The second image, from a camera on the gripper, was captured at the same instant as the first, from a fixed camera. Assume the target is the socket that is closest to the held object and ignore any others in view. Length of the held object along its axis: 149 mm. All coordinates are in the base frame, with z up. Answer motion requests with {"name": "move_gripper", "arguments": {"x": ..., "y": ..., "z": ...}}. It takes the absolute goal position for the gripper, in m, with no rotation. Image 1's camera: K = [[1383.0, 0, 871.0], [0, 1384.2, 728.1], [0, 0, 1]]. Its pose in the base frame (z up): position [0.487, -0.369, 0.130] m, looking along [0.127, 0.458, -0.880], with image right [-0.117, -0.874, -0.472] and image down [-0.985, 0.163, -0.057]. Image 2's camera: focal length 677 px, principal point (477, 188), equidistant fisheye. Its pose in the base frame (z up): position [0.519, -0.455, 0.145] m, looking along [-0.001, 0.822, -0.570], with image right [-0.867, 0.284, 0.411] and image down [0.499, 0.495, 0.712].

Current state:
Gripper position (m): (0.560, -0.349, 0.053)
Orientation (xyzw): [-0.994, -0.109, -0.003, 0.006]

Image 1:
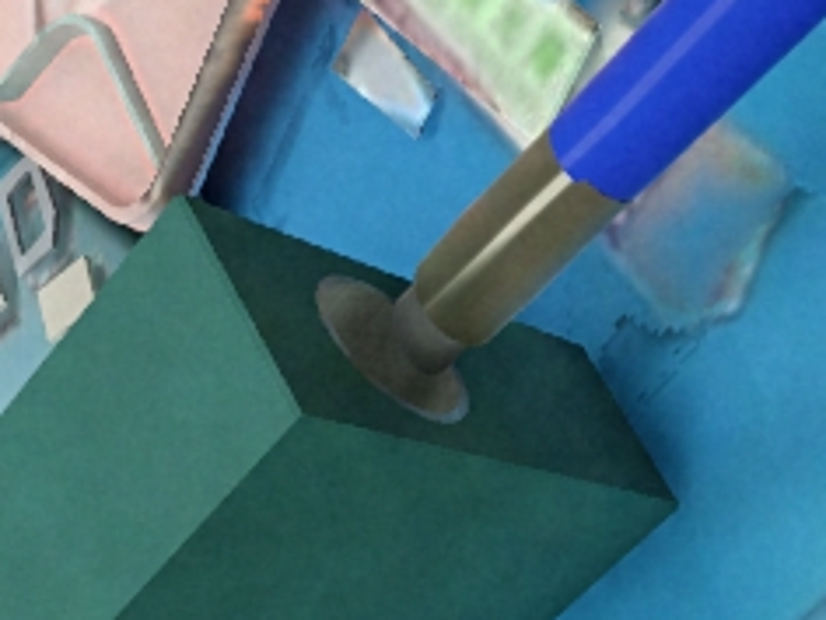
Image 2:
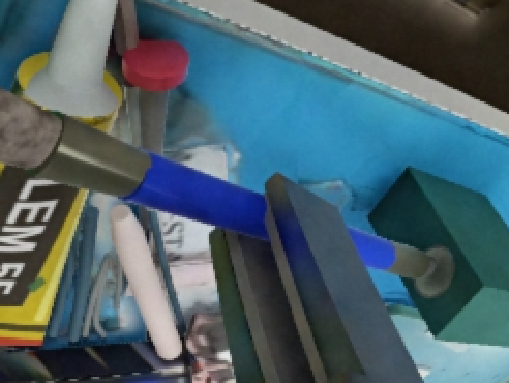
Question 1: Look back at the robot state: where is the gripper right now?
(0.560, -0.349, 0.053)
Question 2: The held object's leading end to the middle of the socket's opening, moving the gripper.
{"name": "move_gripper", "arguments": {"x": 0.558, "y": -0.348, "z": 0.055}}
